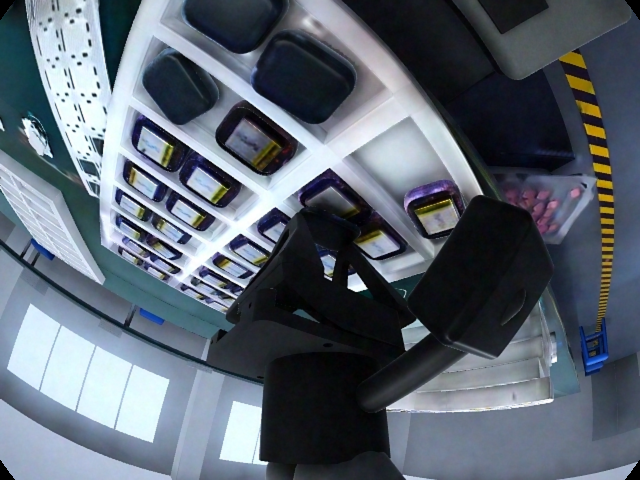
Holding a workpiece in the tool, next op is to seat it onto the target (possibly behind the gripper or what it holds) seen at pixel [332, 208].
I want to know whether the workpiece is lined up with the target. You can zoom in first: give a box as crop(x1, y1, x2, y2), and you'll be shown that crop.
crop(280, 160, 400, 280)
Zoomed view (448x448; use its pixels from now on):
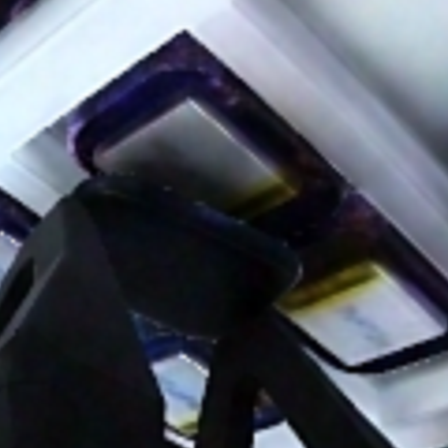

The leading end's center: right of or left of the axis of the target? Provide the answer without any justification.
Left

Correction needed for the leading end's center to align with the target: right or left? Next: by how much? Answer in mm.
2.1 mm right

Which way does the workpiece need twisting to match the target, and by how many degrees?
Clockwise, 18.0°

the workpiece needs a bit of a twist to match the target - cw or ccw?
cw

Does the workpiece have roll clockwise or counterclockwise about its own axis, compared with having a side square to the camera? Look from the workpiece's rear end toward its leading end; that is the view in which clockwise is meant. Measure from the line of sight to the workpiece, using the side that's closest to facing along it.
Clockwise

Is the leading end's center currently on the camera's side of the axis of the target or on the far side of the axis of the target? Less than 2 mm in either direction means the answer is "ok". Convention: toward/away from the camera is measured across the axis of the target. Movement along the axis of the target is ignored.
Far side

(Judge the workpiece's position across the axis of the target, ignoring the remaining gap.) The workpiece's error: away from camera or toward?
Away from the camera.

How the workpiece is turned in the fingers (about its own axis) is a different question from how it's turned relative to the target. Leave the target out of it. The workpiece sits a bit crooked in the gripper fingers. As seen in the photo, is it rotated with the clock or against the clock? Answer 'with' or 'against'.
against

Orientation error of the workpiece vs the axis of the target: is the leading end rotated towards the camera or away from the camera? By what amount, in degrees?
2.0° towards

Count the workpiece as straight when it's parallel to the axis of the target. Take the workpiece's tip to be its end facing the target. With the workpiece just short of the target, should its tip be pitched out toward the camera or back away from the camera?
Back away from the camera

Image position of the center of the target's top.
[194, 180]

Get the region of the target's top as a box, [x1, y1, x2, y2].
[87, 98, 303, 249]

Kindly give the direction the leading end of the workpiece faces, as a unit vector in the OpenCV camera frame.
[0.18, -0.82, 0.55]

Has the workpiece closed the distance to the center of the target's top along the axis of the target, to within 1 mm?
No

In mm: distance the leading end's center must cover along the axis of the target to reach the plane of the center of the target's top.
4.5 mm

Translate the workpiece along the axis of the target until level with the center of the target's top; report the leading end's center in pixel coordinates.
[170, 242]
